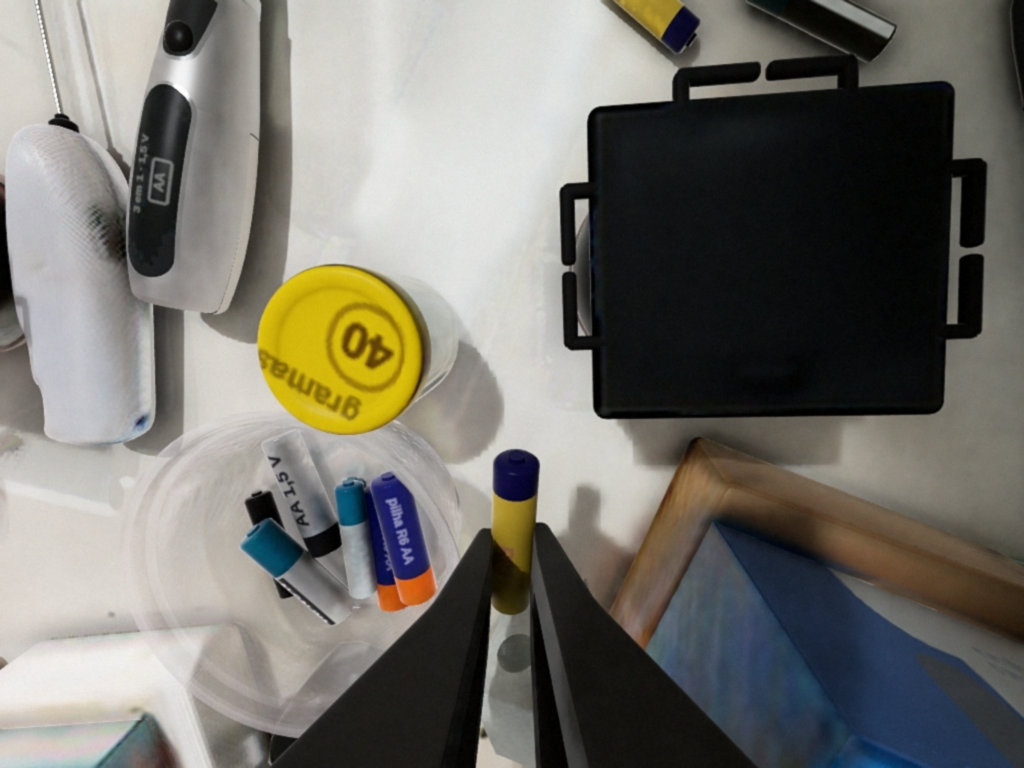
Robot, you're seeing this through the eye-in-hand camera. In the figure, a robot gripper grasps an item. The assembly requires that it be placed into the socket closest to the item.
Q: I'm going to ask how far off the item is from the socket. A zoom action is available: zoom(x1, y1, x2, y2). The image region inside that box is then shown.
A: zoom(380, 470, 640, 730)
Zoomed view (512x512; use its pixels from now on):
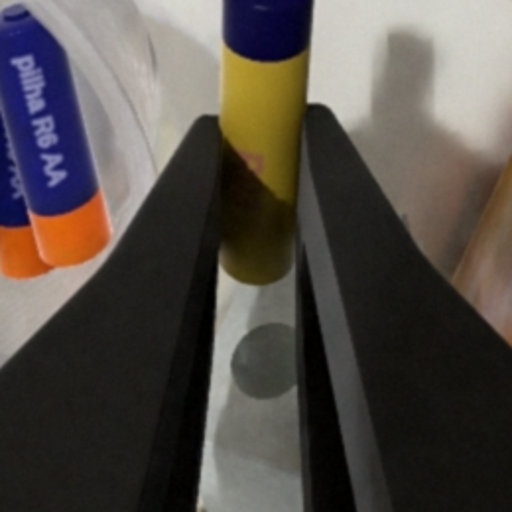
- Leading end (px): [256, 255]
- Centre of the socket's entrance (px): [269, 359]
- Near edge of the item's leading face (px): [267, 288]
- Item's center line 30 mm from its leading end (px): [265, 62]
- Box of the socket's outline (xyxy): [230, 322, 308, 399]
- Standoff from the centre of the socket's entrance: 19.9 mm
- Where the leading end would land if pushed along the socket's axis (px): [291, 357]
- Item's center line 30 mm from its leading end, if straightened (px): [192, 68]

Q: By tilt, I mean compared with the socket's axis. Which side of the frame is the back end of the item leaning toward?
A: Right

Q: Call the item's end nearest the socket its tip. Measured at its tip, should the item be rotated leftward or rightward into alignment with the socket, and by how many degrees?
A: Rightward, 14.7°

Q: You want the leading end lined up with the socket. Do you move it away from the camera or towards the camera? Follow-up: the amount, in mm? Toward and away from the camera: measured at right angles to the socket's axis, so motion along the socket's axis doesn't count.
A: Away, 1.1 mm

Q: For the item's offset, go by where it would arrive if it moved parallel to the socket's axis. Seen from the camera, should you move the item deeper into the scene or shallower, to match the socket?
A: Deeper
